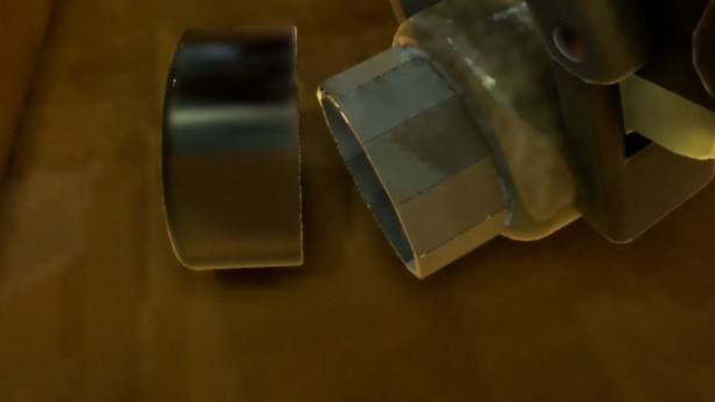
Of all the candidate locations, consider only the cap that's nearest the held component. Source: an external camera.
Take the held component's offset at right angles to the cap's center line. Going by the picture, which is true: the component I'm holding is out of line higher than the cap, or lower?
lower
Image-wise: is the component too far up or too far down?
Too far down
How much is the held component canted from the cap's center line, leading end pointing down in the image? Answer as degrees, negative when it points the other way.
25
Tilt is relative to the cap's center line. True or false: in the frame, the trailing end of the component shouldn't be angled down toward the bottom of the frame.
False
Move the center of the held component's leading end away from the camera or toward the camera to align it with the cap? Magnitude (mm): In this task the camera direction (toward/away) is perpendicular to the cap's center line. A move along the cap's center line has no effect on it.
Unclear from this view: probably between 11.0 mm toward and 12.0 mm away. I'd look again from closer, or from another side.
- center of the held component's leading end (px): (364,178)
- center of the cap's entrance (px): (299,140)
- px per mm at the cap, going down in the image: 5.4
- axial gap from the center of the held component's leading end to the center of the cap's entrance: 11.6 mm
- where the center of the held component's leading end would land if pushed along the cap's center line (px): (300,180)
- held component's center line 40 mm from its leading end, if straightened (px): (577,169)
